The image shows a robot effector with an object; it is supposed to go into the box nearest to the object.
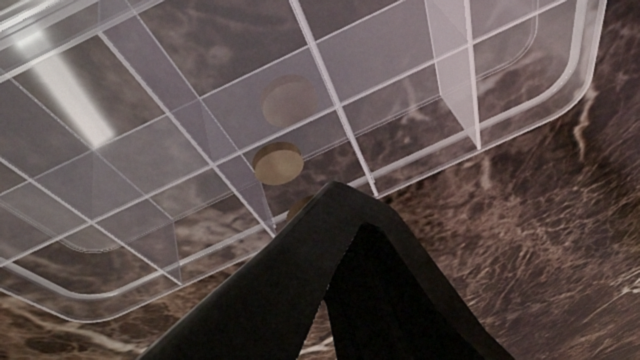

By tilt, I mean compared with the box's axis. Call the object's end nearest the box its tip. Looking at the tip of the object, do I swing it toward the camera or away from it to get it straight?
Toward

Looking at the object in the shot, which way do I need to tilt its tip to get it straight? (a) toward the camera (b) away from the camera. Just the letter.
a

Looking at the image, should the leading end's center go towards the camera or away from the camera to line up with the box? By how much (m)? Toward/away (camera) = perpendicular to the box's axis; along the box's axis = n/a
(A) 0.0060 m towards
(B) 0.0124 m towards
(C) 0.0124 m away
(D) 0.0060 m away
A

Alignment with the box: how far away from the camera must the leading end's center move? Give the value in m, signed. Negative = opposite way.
-0.0060
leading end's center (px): (312, 209)
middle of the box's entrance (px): (304, 182)
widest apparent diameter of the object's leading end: 57 px
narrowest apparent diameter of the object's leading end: 36 px
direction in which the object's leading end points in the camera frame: [-0.26, -0.69, 0.68]
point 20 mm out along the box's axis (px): (334, 265)
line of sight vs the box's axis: 51.1°
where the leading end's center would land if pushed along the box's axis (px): (309, 200)
